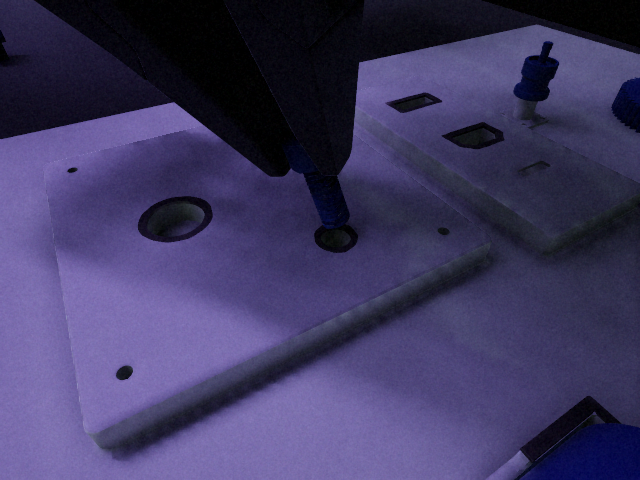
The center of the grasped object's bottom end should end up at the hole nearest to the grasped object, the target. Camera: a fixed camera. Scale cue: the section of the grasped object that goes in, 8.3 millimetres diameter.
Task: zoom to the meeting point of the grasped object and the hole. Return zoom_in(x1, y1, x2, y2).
zoom_in(270, 130, 390, 250)
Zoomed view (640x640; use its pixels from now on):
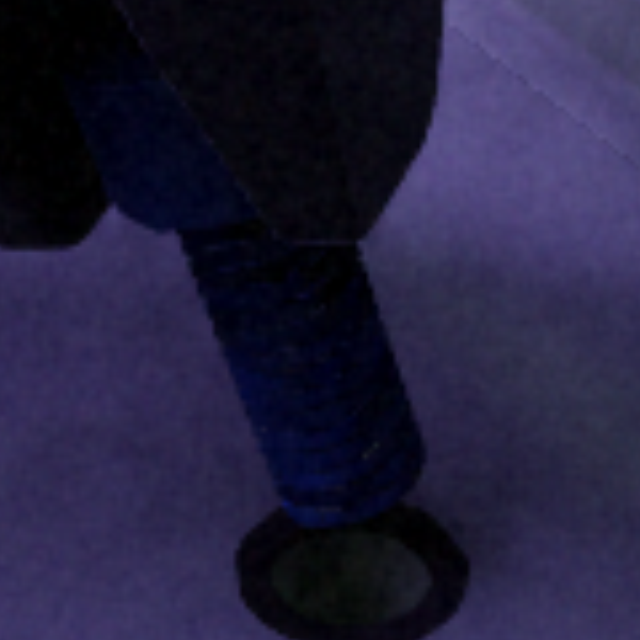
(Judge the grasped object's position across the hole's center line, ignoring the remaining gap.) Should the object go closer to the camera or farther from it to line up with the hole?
Closer
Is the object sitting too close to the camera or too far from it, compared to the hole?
Too far
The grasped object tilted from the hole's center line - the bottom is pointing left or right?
Right
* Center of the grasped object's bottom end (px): (352, 476)
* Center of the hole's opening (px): (351, 570)
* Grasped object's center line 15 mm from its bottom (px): (270, 245)
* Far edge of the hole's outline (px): (353, 517)
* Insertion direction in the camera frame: [0.00, 0.74, 0.68]
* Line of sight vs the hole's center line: 48 deg
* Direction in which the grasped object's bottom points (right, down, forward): [0.30, 0.73, 0.61]
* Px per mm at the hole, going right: 18.5
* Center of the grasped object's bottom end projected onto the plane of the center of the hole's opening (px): (350, 537)
